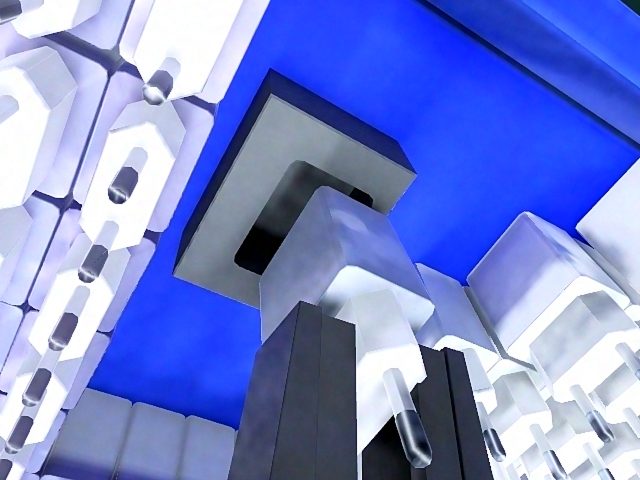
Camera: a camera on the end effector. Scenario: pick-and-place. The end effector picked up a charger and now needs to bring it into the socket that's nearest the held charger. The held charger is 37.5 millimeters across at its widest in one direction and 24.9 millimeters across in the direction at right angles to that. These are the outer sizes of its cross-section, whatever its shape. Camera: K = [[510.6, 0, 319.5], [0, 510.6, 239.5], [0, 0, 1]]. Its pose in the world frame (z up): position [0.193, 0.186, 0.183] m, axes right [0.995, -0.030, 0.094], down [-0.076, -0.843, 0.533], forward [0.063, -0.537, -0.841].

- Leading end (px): (323,251)
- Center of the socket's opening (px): (302,231)
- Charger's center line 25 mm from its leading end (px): (335,301)
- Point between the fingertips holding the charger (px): (358,365)
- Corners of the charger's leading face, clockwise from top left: (320,180), (392,218), (325,312), (255,283)
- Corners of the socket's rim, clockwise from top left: (294,156), (377,198), (308,295), (230,262)
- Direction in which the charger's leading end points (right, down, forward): [-0.12, -0.48, 0.87]
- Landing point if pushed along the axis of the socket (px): (320,234)
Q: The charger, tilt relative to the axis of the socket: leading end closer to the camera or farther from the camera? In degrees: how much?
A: 3 degrees farther
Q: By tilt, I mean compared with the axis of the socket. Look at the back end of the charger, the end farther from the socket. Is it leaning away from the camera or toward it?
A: Toward it
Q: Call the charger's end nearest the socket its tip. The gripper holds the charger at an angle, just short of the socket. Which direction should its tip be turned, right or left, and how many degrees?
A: Right, 2 degrees
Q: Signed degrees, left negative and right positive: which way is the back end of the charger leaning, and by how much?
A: +2°
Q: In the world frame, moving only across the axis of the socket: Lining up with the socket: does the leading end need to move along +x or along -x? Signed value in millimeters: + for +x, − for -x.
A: -5.5
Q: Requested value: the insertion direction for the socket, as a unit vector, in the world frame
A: [0.00, 0.00, -1.00]
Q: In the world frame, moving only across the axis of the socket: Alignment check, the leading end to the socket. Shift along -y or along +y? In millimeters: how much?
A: 1.5 mm +y
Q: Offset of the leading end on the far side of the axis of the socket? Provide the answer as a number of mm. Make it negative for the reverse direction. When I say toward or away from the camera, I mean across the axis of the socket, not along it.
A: 2.0
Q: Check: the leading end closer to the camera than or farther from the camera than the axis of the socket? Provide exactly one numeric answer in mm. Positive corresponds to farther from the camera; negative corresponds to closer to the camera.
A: 2.0
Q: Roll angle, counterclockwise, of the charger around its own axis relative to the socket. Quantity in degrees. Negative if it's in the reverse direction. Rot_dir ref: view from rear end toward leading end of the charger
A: -1
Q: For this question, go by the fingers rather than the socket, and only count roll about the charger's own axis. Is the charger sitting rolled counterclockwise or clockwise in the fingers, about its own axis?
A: Clockwise
